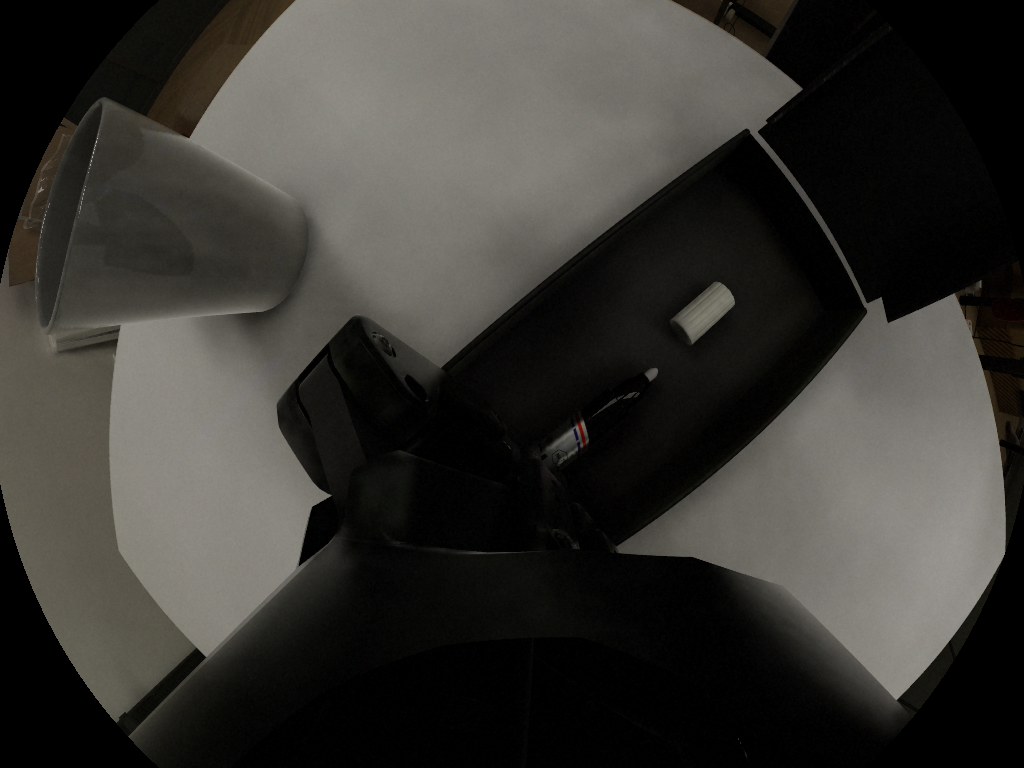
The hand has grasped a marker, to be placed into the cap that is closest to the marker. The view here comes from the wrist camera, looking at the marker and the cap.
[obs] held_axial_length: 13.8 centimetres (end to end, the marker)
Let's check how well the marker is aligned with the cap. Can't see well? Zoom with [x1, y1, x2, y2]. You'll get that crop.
[610, 290, 760, 440]
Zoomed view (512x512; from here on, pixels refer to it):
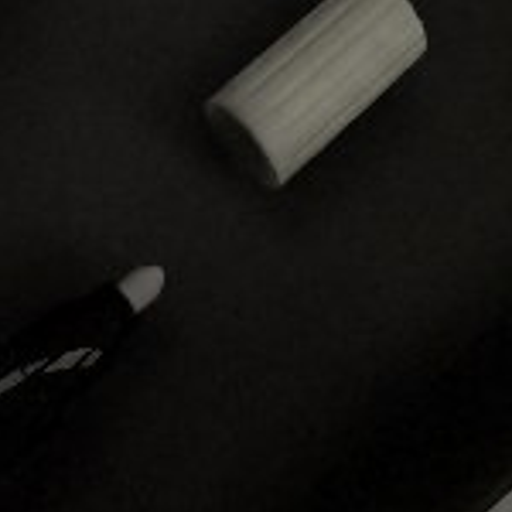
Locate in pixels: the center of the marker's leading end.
(162, 269)
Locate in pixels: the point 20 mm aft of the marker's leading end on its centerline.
(37, 374)
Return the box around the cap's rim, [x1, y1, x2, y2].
[208, 109, 271, 184]
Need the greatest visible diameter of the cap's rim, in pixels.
96 px
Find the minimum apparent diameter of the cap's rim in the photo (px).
26 px
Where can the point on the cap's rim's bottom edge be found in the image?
(270, 184)
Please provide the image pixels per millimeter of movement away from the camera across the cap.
2.3
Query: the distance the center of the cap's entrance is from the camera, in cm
15.4 cm
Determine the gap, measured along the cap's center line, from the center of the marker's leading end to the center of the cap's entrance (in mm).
17 mm
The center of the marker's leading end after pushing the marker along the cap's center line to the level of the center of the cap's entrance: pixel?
(263, 181)
